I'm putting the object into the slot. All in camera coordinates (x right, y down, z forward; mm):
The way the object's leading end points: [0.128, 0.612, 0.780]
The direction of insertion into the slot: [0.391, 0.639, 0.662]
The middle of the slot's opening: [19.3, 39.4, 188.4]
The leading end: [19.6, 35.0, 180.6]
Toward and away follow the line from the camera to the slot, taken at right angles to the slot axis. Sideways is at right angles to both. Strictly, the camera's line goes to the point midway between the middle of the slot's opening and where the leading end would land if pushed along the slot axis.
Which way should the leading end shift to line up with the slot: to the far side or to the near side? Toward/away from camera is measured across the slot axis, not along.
Far side
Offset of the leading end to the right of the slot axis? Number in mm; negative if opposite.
2.5
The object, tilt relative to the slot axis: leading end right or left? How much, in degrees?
Left, 11.9 degrees
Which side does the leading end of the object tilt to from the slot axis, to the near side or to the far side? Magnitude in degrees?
Far side, 11.8 degrees
